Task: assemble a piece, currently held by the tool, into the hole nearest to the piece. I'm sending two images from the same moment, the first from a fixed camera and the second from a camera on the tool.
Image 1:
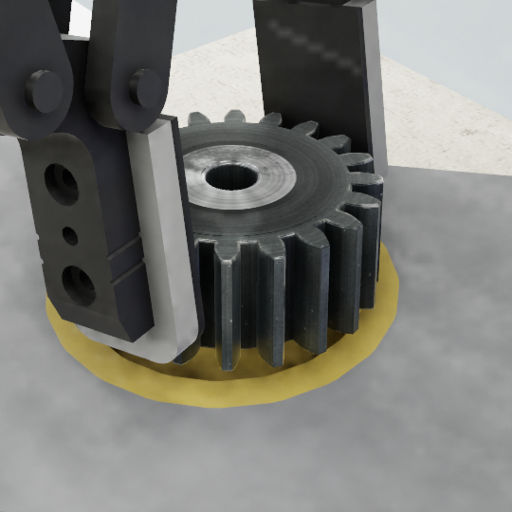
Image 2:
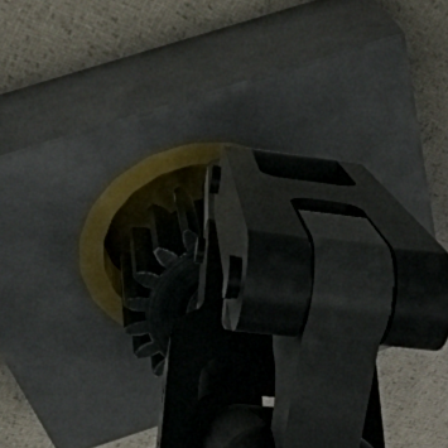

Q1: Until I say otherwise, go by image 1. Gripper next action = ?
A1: Tilt the piece's rear end 4° toward the camera, pivoting on its leading end. Move the piece 2 mm left and 4 mm away from the camera. Then push it straight in.
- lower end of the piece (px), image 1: [232, 276]
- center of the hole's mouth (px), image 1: [221, 278]
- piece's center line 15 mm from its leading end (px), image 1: [231, 202]
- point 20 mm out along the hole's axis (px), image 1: [218, 184]
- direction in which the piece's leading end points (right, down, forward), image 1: [0.02, 0.92, 0.38]
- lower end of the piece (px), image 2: [220, 263]
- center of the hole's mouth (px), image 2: [204, 248]
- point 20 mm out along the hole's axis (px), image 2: [216, 298]
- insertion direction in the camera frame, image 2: [-0.23, -0.50, 0.83]
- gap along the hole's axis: 3 mm
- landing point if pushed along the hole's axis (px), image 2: [218, 255]
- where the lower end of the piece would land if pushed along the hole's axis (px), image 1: [232, 292]
